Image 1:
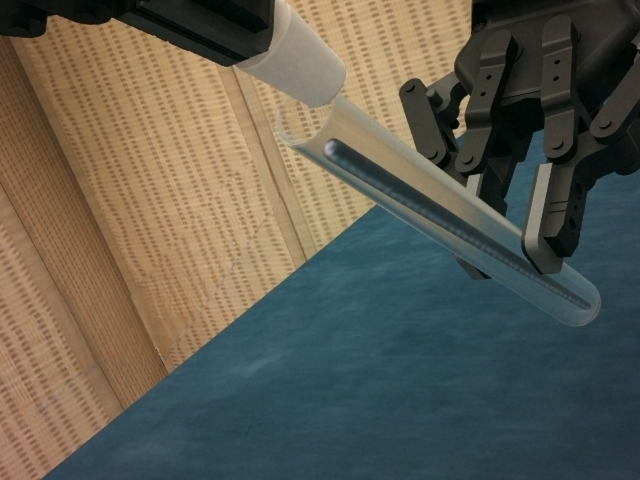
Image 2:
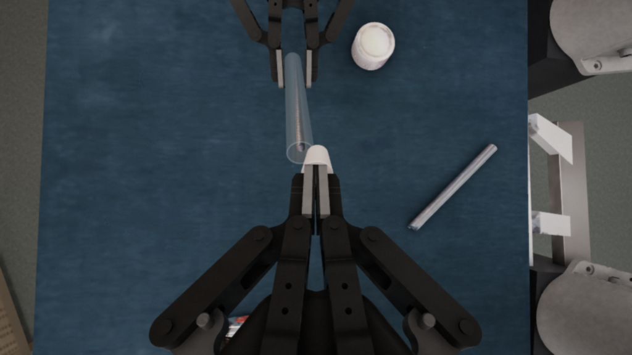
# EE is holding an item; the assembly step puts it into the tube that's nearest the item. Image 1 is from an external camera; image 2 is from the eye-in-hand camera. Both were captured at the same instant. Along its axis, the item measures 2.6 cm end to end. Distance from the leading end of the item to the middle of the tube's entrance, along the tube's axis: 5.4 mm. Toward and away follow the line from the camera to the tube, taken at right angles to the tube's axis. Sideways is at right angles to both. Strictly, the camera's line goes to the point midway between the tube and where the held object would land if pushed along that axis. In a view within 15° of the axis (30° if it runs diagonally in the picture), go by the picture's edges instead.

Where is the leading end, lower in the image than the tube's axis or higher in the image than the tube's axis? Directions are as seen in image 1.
higher
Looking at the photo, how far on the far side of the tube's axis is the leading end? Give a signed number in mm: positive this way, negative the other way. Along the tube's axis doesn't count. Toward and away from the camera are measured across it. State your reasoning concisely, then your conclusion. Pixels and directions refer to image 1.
Image 1: leading end at (326, 84), tube at (302, 112)
Image 2: leading end at (317, 153), tube at (300, 153)
Let g be the gap along the axis, d the offset away from image 1's camera, and s the offset downward in image 1
s ≈ -10.0 mm
In image 1 it looks -0.9 mm out along the axis: 0.74 g + 0.67 d + 0.02 s = -0.9
In image 2 it looks 1.2 mm out along the axis: 0.61 g - 0.54 d + 0.59 s = 1.2
Solving: g = 5.4 mm, d = -7.0 mm
Final answer: -7.0
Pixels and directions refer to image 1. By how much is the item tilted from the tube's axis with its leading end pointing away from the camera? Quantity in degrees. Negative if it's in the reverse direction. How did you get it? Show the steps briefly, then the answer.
If it were straight, the item would be seen about 47° from end-on
It's seen about 56° from end-on
Its tail end leans 56 - 47 = 9° away from the camera, so its leading end points towards the camera
Final answer: -9
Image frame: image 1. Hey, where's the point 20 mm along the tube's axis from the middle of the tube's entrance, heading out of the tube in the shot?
(257, 80)
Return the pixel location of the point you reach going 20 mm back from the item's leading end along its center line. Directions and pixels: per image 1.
(275, 45)
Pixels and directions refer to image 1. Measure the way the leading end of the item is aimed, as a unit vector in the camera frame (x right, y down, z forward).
[0.67, 0.41, 0.62]
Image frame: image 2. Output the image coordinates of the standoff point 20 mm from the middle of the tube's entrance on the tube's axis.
(302, 171)
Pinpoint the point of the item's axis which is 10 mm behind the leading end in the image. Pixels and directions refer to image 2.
(317, 161)
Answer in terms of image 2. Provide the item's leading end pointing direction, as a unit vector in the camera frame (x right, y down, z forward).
[0.01, -0.61, 0.79]
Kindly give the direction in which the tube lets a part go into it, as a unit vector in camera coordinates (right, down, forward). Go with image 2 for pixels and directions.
[-0.10, -0.68, 0.73]
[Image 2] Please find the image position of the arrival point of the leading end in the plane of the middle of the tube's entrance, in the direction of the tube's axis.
(316, 149)
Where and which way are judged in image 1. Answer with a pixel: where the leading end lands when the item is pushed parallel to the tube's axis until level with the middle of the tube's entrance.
(338, 93)
